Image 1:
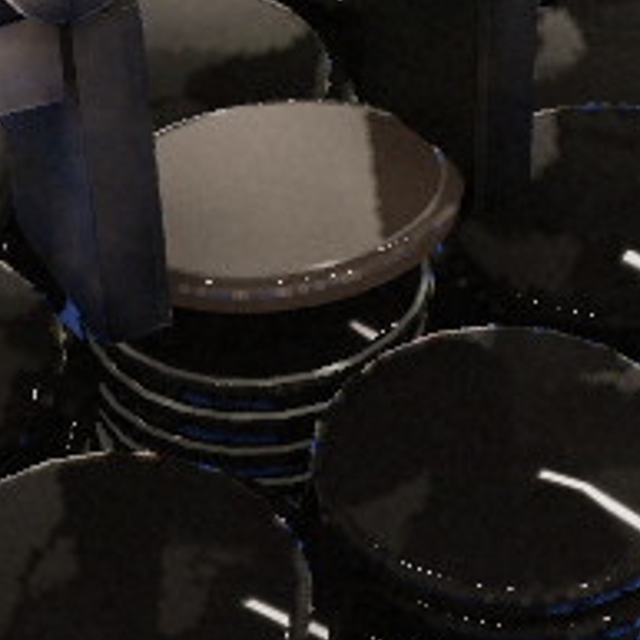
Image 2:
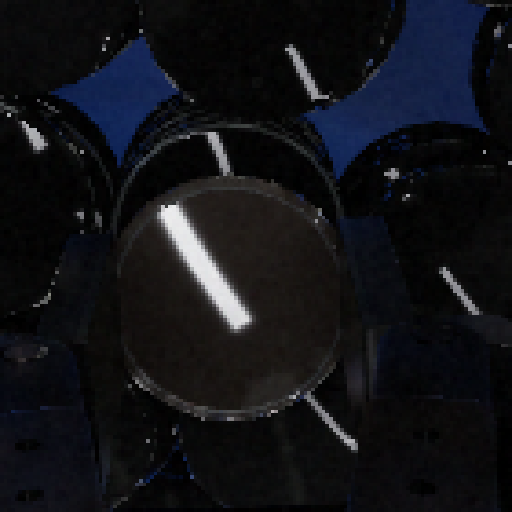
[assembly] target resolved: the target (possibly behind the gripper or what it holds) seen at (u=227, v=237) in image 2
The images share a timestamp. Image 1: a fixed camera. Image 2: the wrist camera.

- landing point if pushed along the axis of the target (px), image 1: [276, 288]
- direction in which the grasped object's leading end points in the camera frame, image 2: [0.06, -0.20, 0.98]
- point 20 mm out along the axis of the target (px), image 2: [229, 288]
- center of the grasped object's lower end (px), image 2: [228, 296]
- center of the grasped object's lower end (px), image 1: [273, 212]
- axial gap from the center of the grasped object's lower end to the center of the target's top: 9.8 mm
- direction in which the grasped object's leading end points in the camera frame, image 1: [0.14, 0.82, 0.56]

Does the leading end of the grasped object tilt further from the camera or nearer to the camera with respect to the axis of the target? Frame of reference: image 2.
further

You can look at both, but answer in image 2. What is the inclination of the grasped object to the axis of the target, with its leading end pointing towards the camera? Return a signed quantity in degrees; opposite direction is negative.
-9.9
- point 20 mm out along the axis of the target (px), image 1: [246, 98]
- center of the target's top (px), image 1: [253, 255]
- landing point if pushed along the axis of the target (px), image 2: [227, 271]

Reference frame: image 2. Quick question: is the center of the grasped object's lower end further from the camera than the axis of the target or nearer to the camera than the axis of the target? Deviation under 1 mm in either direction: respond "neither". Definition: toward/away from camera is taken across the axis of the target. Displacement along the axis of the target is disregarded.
further
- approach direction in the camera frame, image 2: [0.05, -0.37, 0.93]

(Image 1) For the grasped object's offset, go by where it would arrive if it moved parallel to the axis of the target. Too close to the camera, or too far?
Too close.
